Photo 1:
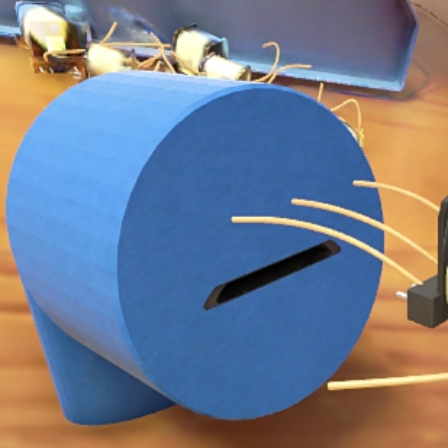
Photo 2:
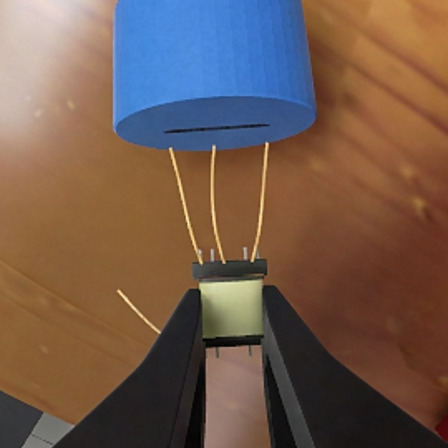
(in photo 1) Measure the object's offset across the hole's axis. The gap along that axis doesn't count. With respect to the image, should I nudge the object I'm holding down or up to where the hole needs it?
down
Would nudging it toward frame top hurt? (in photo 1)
Yes
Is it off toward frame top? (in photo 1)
Yes
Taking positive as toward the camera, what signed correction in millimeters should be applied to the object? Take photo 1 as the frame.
-5.6 mm
